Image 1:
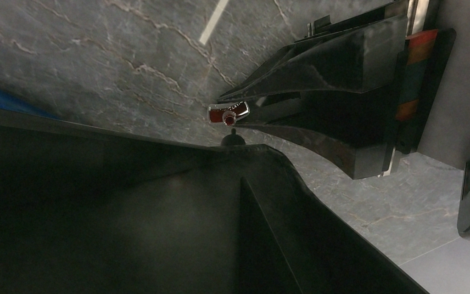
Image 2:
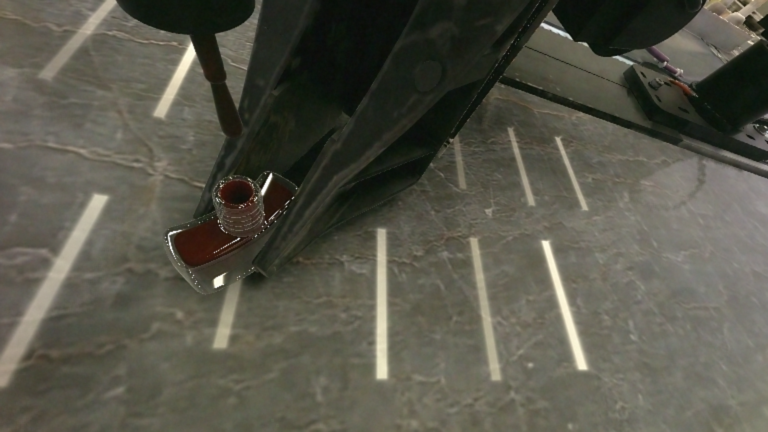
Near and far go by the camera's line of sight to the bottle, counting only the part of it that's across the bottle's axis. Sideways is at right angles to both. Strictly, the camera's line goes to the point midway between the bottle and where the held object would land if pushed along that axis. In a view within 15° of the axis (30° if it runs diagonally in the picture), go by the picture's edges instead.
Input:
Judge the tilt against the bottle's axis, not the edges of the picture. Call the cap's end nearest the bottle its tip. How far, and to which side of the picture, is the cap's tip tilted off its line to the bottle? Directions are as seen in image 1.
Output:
5° to the right
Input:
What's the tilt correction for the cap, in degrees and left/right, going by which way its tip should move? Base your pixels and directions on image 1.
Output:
5° left
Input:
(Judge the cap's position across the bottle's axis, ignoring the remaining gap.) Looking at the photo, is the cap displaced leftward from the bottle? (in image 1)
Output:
No
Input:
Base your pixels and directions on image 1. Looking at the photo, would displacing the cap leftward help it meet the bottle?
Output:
Yes
